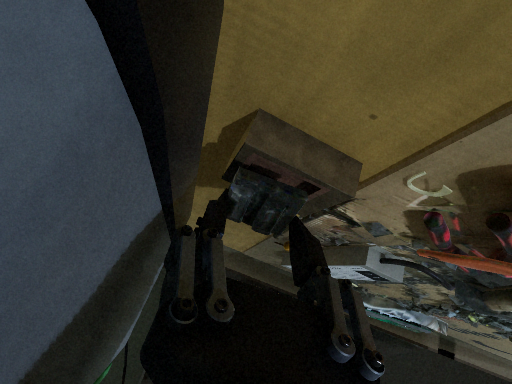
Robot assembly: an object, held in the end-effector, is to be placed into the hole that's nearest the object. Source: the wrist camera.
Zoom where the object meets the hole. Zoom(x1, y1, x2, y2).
zoom(210, 80, 380, 250)
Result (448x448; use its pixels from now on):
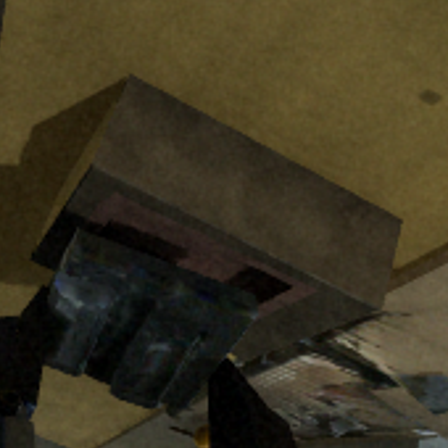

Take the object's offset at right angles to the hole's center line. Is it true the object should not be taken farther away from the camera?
No

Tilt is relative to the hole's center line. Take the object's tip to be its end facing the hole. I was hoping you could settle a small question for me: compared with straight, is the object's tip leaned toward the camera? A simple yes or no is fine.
No

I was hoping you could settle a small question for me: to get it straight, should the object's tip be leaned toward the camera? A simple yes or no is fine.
Yes

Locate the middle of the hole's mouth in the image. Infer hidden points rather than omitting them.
(181, 269)

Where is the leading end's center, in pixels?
(135, 311)

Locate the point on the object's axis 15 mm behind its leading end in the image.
(133, 347)

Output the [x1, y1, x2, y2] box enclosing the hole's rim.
[86, 208, 288, 321]

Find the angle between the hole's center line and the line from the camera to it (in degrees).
65 deg

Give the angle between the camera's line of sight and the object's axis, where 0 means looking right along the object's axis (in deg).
40 deg

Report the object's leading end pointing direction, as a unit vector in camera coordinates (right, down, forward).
[0.05, -0.63, 0.78]

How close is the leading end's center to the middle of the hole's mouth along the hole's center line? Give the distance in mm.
20.5 mm

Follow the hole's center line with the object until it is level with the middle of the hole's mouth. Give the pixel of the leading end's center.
(157, 251)

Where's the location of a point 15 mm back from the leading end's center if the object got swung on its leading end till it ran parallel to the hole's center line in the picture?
(117, 358)
